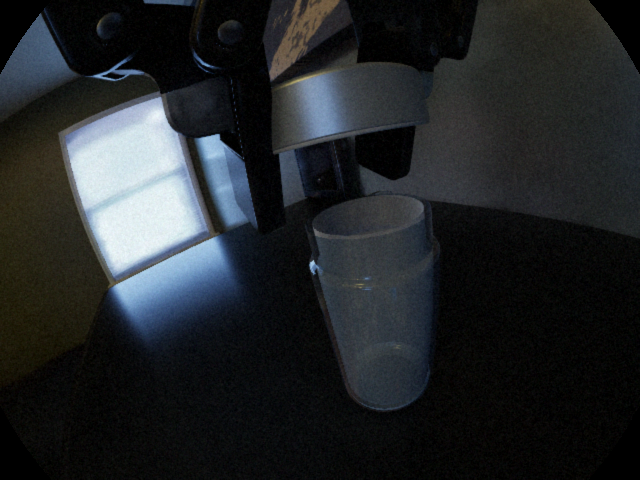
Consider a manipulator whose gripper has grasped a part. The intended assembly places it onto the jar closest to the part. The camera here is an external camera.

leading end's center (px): [343, 136]
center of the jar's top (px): [372, 244]
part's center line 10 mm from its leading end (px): [335, 100]
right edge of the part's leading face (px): [426, 123]
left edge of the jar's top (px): [310, 254]
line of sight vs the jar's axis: 64°
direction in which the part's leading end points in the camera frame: [0.23, 0.89, 0.38]
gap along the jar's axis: 34.8 mm
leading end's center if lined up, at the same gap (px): [352, 135]
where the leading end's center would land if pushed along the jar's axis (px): [366, 256]
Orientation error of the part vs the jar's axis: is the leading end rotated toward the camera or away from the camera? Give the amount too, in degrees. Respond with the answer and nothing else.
0°
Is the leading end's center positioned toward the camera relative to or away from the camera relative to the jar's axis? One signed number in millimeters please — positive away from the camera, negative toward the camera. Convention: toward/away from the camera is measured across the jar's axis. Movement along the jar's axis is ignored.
-7.3
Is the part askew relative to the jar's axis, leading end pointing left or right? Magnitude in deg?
right, 1°
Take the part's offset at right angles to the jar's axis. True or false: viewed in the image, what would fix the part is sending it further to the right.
True
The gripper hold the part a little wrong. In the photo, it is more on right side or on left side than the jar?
Left side
